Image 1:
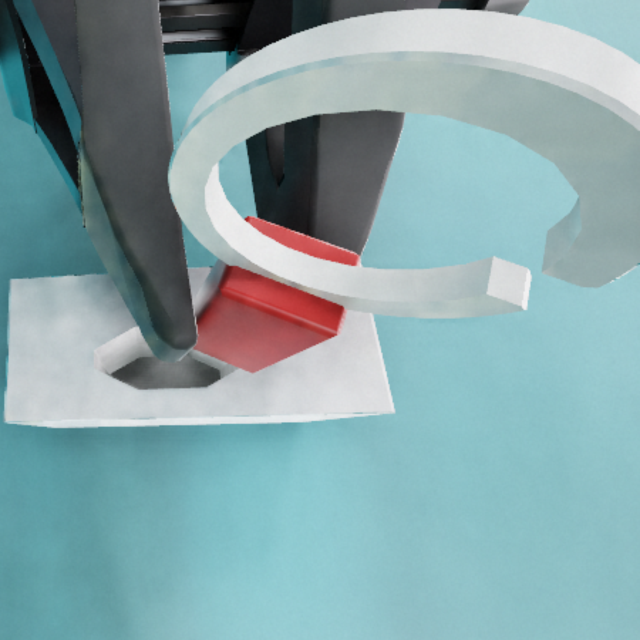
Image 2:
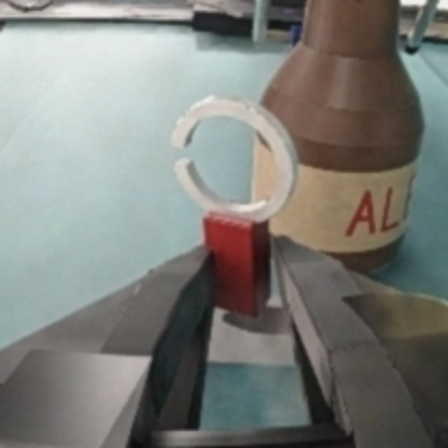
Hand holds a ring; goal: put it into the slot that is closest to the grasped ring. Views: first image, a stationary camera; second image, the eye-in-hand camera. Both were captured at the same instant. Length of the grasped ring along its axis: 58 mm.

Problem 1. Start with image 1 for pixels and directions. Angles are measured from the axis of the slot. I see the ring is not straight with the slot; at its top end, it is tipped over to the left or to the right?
It is tipped to the right.

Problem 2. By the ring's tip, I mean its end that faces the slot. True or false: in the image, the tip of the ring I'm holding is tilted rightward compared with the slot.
False

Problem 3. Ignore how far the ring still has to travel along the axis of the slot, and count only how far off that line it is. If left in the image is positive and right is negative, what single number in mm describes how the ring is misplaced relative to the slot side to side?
-10 mm

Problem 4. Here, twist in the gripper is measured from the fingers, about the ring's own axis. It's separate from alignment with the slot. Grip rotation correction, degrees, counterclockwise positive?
+26°

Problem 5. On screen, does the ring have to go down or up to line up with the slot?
Down

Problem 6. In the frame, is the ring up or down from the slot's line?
It's up from the line in the frame.

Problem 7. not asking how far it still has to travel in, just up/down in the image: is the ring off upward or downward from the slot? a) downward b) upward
b
